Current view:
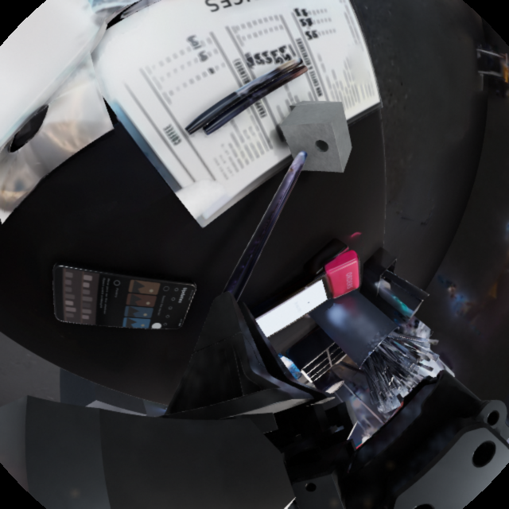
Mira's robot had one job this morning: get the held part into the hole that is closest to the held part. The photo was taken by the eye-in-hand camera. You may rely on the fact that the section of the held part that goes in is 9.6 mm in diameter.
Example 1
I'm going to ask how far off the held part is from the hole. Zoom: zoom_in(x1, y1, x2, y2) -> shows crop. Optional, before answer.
zoom_in(250, 100, 350, 200)
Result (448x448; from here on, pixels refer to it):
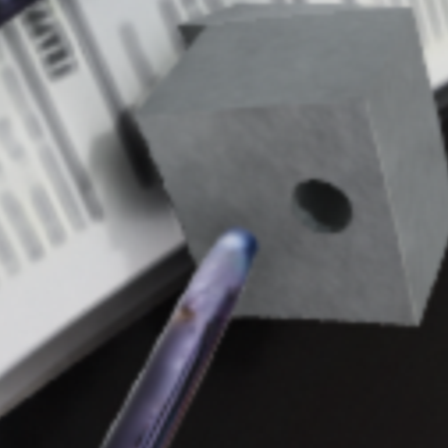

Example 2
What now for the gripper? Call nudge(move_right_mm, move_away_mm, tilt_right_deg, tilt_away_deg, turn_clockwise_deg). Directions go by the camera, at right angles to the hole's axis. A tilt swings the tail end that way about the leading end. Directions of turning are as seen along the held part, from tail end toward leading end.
nudge(10.4, -12.5, -2, 2, 0)

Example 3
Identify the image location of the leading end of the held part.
(240, 241)

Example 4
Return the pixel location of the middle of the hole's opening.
(320, 207)

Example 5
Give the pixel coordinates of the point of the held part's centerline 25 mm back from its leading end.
(200, 319)

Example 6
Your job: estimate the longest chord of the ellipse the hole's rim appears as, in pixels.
67

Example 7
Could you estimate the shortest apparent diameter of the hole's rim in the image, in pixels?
50

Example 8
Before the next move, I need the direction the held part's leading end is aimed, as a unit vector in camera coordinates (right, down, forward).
[0.42, -0.83, 0.37]

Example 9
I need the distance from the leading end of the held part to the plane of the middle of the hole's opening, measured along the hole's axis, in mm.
7

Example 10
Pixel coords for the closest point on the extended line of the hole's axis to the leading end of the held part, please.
(310, 226)

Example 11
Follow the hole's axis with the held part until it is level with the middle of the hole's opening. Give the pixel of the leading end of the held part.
(251, 222)
